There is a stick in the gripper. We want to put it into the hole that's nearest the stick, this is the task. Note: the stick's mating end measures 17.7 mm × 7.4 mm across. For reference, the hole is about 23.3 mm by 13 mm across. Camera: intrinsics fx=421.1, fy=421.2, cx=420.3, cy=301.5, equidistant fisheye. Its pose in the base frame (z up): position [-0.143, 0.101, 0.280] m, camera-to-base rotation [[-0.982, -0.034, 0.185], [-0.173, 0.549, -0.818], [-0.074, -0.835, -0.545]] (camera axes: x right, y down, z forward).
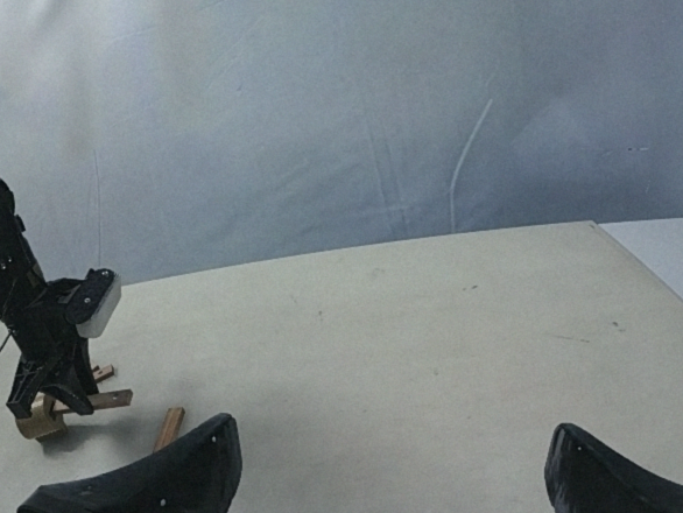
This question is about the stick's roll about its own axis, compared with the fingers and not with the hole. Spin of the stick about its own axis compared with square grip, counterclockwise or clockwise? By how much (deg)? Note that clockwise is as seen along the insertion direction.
Can't tell exactly from this view: somewhere between 25.0 degrees clockwise and 9.0 degrees counterclockwise. A closer look or another angle would help.
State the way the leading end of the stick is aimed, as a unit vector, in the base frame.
[0.91, 0.40, 0.02]
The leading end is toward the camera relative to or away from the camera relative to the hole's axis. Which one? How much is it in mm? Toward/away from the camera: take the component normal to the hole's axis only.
Hard to tell from this view: somewhere between 2.0 mm toward and 10.0 mm away. I'd look again from closer, or from another side.
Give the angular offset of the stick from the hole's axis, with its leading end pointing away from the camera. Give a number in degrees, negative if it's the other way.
+11.2
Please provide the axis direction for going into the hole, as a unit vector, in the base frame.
[0.79, 0.61, 0.00]
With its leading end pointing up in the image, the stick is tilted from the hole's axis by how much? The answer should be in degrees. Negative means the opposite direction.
+8.3
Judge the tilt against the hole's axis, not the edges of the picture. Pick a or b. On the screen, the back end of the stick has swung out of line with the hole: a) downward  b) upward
a
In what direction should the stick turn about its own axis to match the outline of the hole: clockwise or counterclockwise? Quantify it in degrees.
Can't tell exactly from this view: somewhere between 29.0 degrees clockwise and 5.0 degrees counterclockwise. I'd look again from closer, or from another side.
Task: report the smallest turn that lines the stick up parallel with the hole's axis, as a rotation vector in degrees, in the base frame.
[-1, 1, 14]
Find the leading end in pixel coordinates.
[56, 407]
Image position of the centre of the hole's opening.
[53, 411]
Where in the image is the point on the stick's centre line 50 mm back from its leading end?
[87, 402]
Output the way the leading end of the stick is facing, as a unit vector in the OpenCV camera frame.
[-0.97, 0.18, -0.17]
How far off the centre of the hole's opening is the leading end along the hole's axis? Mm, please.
5.0 mm
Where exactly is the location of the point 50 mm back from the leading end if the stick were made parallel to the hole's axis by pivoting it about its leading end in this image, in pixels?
[89, 394]
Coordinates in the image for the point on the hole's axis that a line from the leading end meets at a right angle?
[56, 410]
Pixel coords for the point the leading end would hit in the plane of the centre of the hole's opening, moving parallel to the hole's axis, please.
[52, 408]
